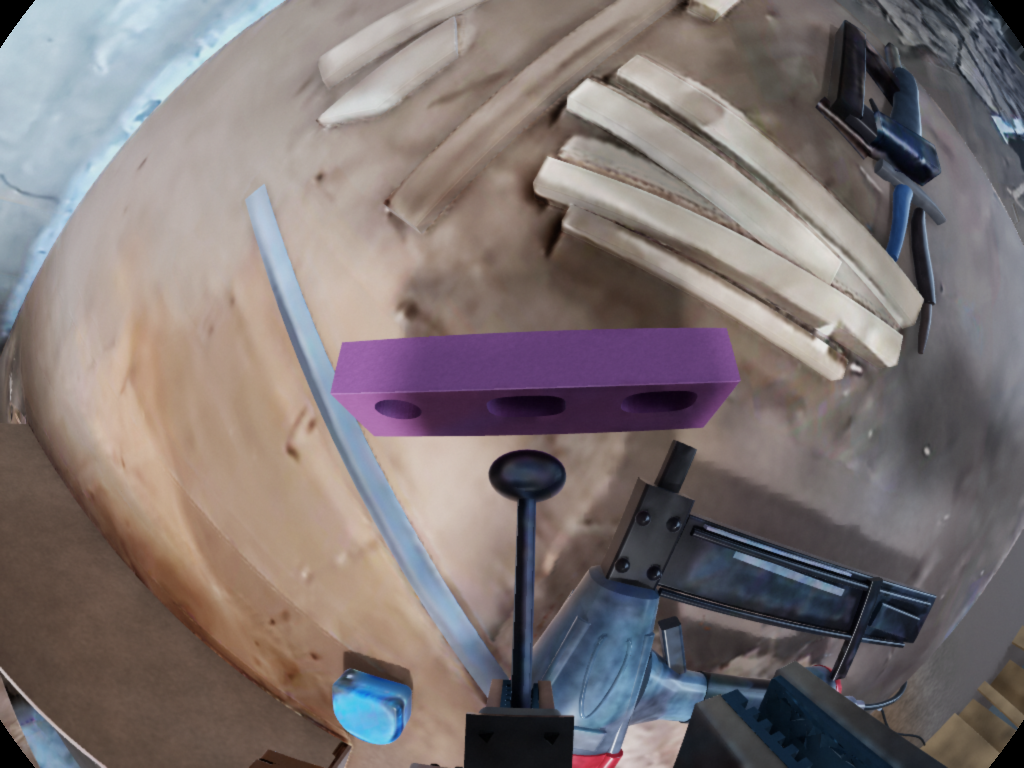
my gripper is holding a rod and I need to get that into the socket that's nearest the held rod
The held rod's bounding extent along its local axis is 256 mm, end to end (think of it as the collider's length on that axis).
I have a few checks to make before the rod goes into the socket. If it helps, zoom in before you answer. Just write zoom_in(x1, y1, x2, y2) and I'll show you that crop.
zoom_in(260, 250, 750, 740)
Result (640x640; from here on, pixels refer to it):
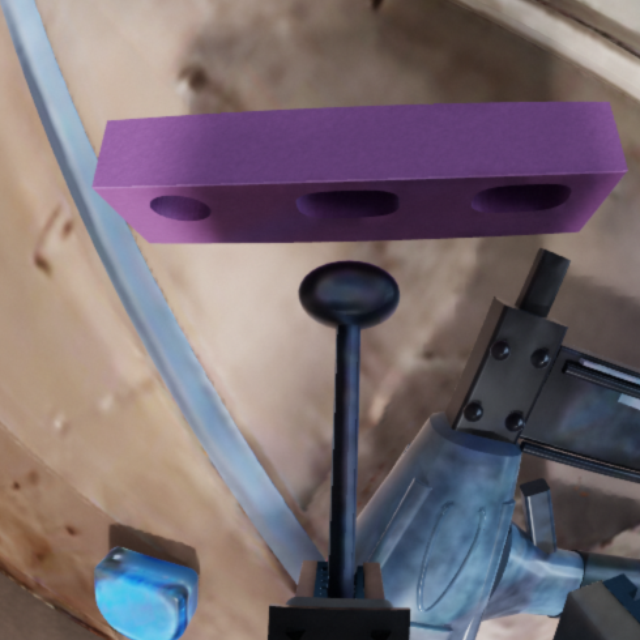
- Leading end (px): [349, 265]
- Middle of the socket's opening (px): [348, 205]
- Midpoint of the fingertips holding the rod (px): [340, 587]
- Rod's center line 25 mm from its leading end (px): [347, 325]
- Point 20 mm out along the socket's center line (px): [348, 253]
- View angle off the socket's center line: 66°
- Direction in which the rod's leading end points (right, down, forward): [0.04, -0.85, 0.52]
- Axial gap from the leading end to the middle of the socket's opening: 20.4 mm
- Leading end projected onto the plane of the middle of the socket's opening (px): [349, 217]
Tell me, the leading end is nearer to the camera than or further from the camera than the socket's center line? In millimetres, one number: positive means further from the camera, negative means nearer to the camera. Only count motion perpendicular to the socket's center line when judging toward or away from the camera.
12.8
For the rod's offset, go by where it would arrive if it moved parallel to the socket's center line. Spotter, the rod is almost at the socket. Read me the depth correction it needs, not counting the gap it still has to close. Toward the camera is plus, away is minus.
+12.8 mm
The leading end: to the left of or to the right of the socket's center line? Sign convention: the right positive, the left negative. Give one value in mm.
0.4
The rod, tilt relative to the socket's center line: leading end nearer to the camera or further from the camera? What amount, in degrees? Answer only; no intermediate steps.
4° further
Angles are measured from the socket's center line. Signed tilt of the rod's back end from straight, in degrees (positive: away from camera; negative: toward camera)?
-4°
